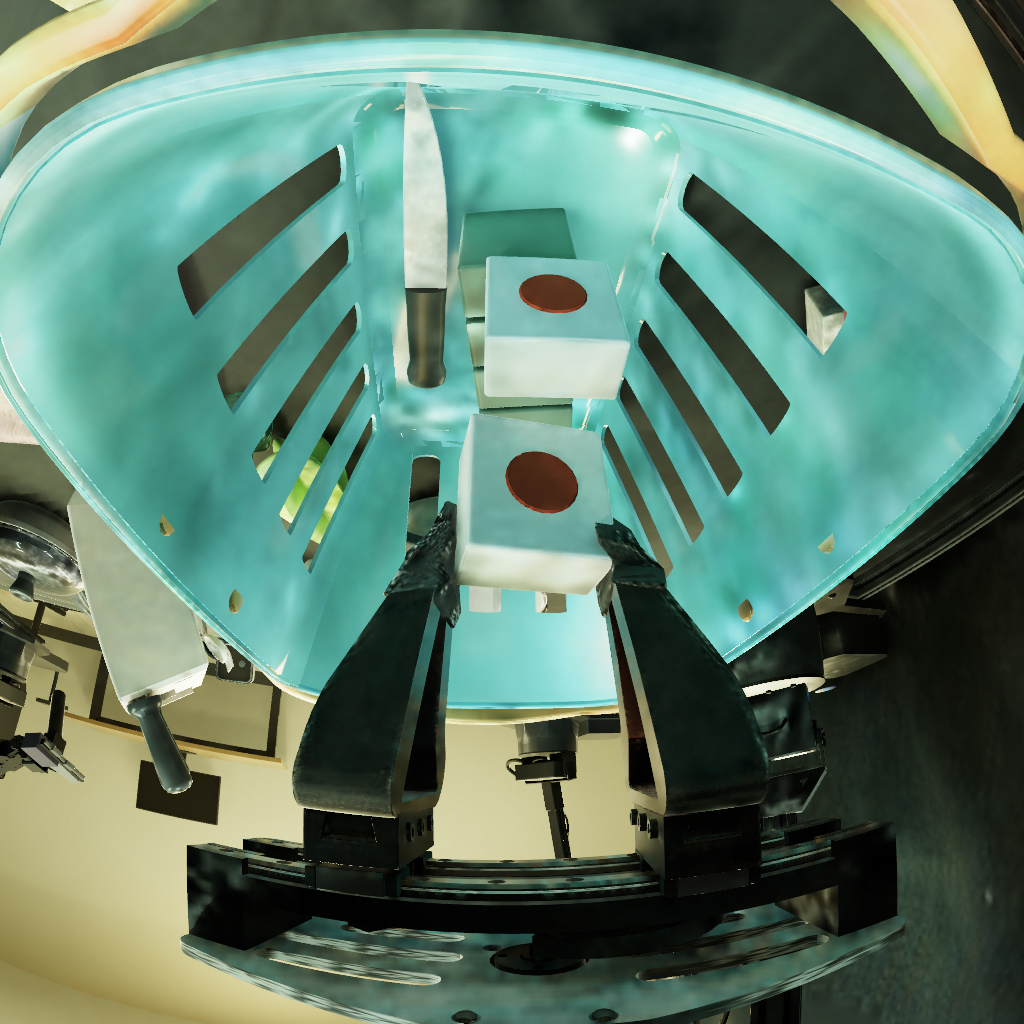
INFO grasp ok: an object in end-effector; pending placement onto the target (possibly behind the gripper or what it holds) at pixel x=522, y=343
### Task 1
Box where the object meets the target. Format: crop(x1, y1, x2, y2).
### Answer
crop(380, 310, 740, 670)
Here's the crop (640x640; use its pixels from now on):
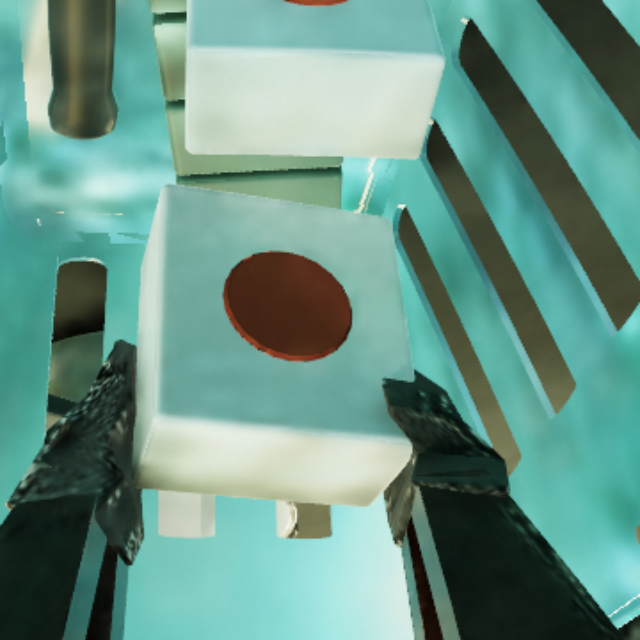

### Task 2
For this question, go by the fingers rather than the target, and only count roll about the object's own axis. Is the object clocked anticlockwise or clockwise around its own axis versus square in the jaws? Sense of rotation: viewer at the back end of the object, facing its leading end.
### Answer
clockwise
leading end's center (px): (263, 240)

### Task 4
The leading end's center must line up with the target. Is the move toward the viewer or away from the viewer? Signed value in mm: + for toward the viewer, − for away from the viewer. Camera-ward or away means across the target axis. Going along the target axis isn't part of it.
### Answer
-0.6
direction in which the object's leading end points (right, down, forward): [-0.02, -0.84, 0.54]
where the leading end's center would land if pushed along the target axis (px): (253, 57)

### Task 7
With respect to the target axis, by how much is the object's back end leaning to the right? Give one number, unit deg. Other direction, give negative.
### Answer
0
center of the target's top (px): (252, 59)
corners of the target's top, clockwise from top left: (150, 24), (350, 13), (347, 94), (162, 104)
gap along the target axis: 44.3 mm
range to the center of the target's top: 17.7 cm
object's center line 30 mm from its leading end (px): (271, 410)

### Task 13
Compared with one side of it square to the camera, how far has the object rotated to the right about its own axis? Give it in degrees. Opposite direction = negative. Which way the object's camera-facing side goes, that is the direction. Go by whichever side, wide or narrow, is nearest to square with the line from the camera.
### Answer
17

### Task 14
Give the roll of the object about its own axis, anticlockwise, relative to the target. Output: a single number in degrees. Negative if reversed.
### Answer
-17

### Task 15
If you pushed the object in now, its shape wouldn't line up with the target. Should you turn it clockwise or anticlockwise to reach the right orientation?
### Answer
Turn it anticlockwise.
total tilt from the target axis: 1°
